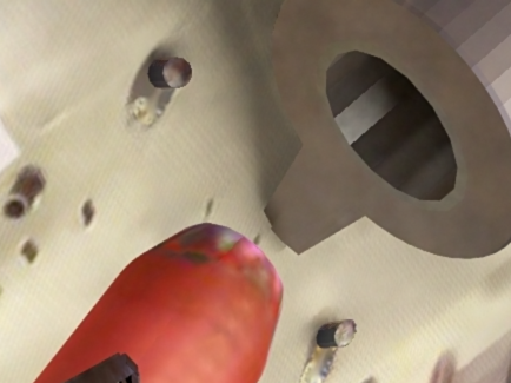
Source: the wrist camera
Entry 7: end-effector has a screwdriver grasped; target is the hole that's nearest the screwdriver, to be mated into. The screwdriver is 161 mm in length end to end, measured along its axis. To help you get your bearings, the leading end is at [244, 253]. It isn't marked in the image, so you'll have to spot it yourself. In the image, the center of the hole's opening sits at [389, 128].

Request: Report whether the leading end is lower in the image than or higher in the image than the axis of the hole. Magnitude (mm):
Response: 0 mm
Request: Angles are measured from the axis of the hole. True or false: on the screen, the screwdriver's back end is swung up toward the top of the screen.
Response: False
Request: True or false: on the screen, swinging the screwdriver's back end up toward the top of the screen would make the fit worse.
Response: False
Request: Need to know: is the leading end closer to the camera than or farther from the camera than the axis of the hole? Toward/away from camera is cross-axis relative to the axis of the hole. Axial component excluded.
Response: closer
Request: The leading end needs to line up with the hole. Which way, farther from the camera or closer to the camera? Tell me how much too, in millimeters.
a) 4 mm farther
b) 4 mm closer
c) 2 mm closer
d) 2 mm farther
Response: a
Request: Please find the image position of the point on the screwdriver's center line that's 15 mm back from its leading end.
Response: [178, 338]
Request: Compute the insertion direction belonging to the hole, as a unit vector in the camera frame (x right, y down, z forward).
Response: [0.73, -0.65, 0.21]
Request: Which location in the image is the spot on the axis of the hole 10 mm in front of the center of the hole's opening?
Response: [340, 170]
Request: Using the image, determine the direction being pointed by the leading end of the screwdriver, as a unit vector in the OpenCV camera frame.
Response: [0.60, -0.78, 0.17]
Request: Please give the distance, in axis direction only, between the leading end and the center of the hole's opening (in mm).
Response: 31
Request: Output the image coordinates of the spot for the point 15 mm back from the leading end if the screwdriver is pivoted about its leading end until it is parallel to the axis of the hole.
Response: [163, 323]
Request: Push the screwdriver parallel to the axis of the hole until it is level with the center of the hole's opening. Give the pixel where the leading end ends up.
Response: [399, 118]
